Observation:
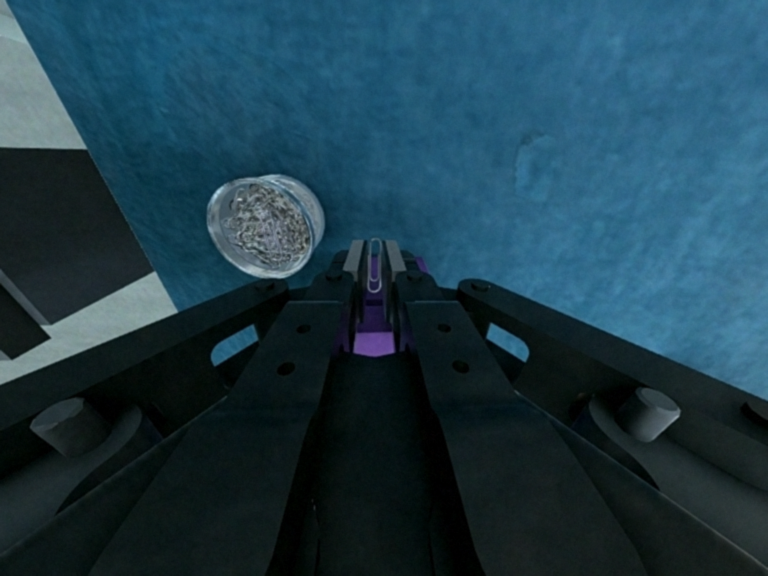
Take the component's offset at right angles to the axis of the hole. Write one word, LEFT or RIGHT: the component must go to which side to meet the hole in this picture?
LEFT
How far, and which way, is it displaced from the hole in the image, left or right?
2 mm right
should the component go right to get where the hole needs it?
no
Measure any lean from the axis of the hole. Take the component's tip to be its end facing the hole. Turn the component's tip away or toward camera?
away
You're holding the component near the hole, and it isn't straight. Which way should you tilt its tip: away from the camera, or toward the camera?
away
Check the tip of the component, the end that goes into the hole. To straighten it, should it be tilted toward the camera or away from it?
Away from it
